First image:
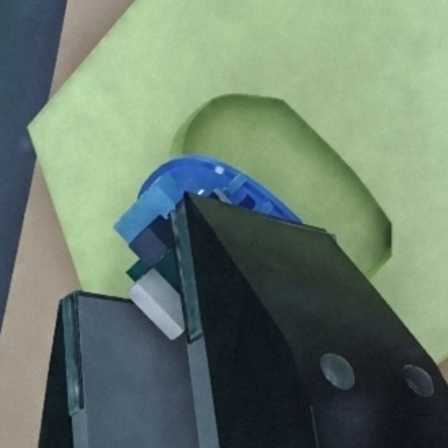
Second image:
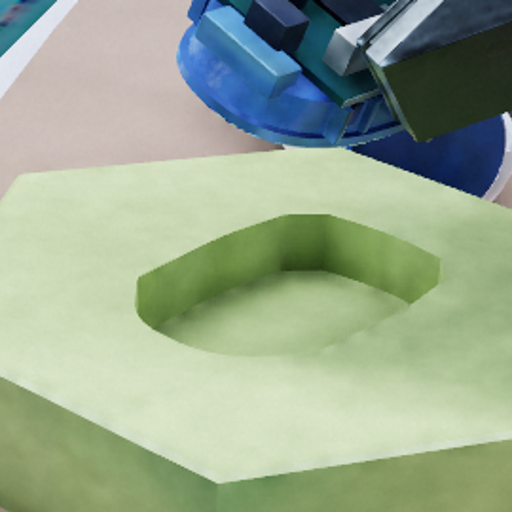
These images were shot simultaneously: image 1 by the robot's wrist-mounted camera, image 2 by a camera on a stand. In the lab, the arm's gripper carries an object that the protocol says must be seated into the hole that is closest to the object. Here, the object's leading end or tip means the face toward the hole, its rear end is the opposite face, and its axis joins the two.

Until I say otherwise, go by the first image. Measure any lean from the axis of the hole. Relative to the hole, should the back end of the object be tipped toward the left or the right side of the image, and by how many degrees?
Toward the right side, 14 degrees
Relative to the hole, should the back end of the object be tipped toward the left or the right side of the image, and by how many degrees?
Toward the right side, 14 degrees
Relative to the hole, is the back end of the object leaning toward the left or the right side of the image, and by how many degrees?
Toward the left side, 14 degrees
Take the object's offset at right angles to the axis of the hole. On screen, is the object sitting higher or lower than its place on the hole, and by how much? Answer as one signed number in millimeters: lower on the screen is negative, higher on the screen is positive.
-1.7 mm
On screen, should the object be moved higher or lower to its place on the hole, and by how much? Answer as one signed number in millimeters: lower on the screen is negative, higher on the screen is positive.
+1.7 mm
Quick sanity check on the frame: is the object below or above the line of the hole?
Below
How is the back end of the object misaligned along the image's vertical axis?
Tilted down
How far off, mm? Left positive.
-2.6 mm
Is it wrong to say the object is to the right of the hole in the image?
No
